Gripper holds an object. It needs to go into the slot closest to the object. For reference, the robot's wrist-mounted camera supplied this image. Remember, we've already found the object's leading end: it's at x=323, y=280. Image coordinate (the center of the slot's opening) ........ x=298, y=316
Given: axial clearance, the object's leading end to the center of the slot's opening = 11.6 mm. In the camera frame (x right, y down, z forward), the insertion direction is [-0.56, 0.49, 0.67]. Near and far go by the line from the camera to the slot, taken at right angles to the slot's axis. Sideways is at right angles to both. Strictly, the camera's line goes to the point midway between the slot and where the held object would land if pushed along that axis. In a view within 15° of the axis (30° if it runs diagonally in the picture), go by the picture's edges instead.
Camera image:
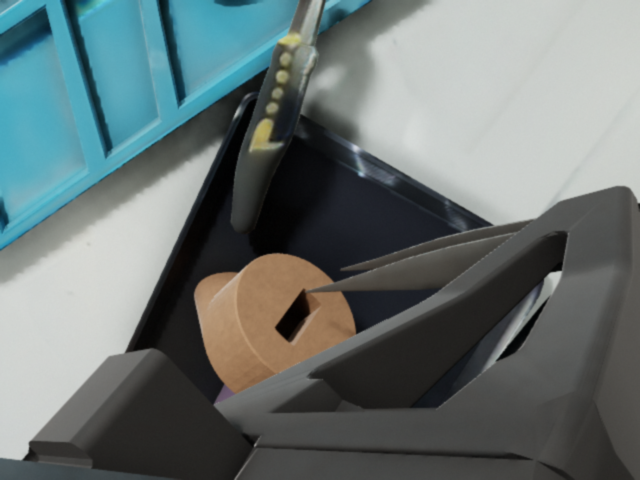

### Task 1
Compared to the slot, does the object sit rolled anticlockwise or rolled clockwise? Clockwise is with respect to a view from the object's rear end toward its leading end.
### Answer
Clockwise

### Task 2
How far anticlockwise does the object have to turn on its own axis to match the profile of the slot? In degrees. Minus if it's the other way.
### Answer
15

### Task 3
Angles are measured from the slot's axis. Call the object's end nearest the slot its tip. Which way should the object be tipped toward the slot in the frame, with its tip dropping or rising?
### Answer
dropping

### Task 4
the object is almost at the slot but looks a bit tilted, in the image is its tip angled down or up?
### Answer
its tip is angled up.

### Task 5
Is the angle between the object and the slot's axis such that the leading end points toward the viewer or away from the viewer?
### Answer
Away

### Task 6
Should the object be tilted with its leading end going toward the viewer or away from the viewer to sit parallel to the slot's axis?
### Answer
Toward

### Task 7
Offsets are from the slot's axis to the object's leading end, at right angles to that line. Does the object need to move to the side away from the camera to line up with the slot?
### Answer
No

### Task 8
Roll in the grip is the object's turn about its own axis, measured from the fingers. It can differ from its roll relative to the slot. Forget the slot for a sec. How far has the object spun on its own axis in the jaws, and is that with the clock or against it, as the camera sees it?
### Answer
16 degrees with the clock

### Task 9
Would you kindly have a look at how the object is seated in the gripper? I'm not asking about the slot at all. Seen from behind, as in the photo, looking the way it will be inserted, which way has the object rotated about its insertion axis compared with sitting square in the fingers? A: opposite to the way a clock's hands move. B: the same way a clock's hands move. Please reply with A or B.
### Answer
B

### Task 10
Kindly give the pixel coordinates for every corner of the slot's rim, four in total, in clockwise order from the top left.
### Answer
x=304, y=287, x=322, y=304, x=293, y=346, x=273, y=328

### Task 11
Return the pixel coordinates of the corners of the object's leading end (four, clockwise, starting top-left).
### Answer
x=304, y=291, x=340, y=268, x=341, y=271, x=305, y=293

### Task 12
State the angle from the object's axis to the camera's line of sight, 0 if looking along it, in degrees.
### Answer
35°

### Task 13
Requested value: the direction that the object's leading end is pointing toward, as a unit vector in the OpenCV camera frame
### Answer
[-0.57, 0.14, 0.81]

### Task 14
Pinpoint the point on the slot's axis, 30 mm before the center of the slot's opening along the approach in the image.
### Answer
x=364, y=265

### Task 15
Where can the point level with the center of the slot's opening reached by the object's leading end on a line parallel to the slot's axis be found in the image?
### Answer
x=300, y=299

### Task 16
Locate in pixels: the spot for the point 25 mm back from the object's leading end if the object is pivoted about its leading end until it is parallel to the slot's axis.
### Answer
x=380, y=235

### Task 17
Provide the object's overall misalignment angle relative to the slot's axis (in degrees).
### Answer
22°
